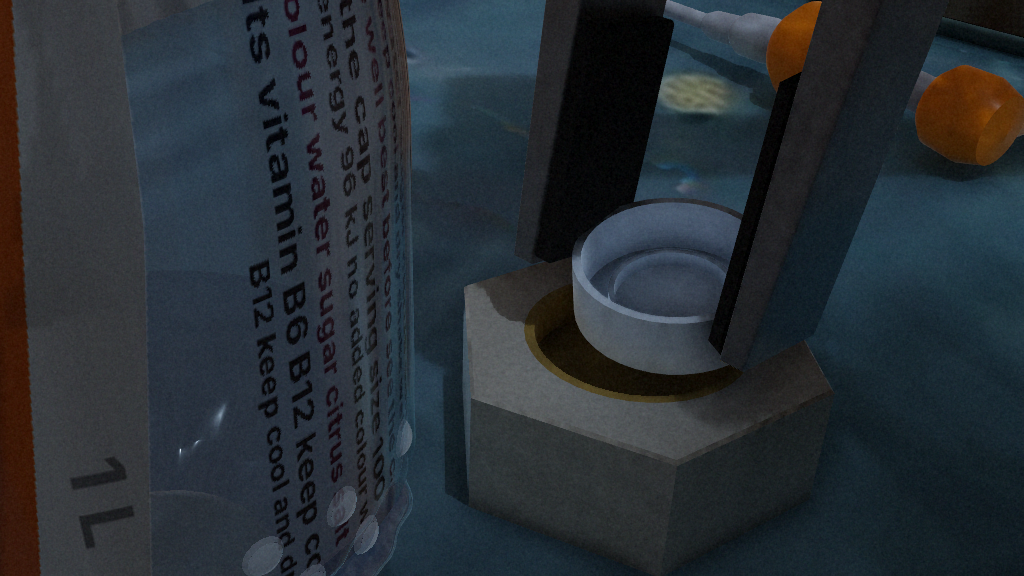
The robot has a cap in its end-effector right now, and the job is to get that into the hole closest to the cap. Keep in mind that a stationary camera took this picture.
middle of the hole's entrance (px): (637, 334)
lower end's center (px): (671, 310)
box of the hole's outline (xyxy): [534, 281, 741, 396]
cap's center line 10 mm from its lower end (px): (673, 265)
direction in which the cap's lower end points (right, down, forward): [0.07, 0.77, 0.63]
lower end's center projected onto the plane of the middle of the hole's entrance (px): (668, 335)
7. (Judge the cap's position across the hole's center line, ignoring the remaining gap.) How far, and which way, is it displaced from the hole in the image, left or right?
5.4 mm right
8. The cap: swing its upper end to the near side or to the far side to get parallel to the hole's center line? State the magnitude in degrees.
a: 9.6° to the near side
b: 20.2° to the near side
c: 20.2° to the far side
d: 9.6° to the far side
d
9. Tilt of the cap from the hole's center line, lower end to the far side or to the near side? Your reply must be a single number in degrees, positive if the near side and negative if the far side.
-9.6
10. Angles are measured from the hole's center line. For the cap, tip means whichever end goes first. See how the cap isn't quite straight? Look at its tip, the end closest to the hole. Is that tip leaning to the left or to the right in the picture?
Right
